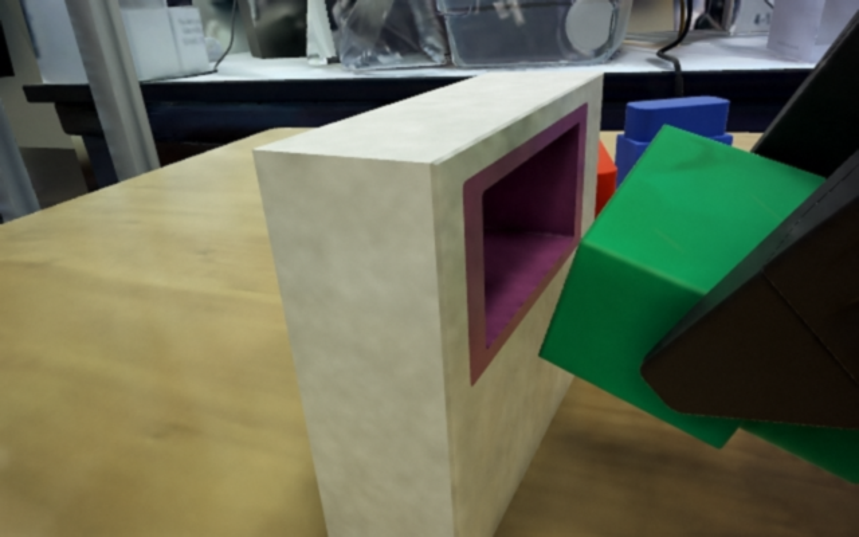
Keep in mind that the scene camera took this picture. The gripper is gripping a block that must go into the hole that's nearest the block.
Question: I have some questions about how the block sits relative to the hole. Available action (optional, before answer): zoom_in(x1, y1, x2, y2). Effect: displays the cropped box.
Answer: zoom_in(399, 0, 859, 460)
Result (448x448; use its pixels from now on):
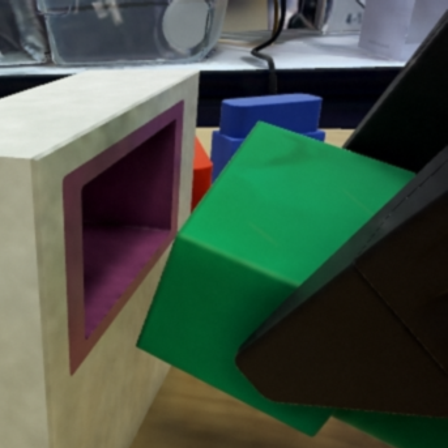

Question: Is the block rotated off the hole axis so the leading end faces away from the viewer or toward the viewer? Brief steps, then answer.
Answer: If it were straight, the block would be seen about 79° from end-on
It's seen about 85° from end-on
Its rear end leans 85 - 79 = 6° away from the viewer, so its leading end points toward the viewer
So: Toward

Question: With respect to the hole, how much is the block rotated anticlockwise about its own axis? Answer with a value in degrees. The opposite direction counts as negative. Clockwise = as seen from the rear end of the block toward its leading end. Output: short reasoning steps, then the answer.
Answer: Across its leading end, its midline runs from (182, 272) to (225, 166)
Matched to the hole, that would run from (180, 276) to (227, 162)
So it's rolled about 8° anticlockwise
So: +8

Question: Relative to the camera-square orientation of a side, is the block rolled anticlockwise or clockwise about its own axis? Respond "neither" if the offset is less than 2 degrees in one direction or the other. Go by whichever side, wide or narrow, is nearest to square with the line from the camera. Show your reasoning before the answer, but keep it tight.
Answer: Across its leading end, its midline runs from (182, 272) to (225, 166)
Square to the camera, that would run from (174, 283) to (231, 161)
So it's rolled about 32° anticlockwise
So: Anticlockwise

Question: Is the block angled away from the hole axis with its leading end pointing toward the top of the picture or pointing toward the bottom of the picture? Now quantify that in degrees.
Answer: Up, 16 degrees

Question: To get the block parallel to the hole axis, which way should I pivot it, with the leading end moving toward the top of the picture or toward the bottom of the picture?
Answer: Down

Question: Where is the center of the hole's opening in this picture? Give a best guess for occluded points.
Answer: (136, 215)

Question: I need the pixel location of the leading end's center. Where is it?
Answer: (202, 223)

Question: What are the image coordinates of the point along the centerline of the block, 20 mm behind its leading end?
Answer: (287, 258)

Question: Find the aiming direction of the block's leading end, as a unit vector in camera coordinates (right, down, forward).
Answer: [-0.84, -0.42, 0.34]

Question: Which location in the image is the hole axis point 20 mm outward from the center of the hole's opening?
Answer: (219, 224)

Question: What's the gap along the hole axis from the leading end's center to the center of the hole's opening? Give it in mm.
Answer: 16.2 mm

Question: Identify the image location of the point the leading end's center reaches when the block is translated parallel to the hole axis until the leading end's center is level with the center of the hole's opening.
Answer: (136, 215)

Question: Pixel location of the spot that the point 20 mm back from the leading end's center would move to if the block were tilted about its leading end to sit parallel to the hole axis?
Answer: (295, 234)
